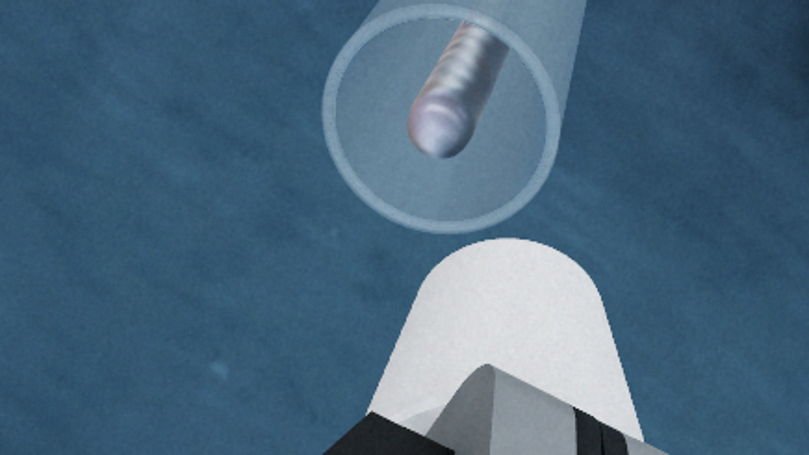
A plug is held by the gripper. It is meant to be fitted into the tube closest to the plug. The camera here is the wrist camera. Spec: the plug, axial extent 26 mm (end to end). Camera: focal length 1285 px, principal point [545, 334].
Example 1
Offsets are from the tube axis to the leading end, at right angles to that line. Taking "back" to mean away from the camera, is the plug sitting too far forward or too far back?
too far back
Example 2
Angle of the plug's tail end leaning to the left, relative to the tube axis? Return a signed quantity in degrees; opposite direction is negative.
-5
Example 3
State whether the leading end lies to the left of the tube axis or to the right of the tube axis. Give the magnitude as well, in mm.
10.2 mm right
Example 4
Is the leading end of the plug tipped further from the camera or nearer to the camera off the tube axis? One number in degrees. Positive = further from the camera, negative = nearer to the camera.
-2
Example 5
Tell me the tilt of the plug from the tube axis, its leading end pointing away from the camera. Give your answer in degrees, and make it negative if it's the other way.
-2
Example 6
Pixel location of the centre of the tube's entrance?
[439, 125]
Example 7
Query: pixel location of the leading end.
[509, 319]
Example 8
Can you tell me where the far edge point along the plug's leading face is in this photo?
[483, 395]
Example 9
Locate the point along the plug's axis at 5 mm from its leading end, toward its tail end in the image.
[507, 353]
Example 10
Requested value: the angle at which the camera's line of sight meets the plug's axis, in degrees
31
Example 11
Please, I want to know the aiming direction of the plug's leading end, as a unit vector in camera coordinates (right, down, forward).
[0.00, -0.53, 0.85]
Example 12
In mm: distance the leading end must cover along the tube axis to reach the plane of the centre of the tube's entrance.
17.0 mm
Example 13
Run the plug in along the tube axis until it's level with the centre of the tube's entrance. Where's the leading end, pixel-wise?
[526, 232]
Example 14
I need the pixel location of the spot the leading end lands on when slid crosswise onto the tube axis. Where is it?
[408, 199]
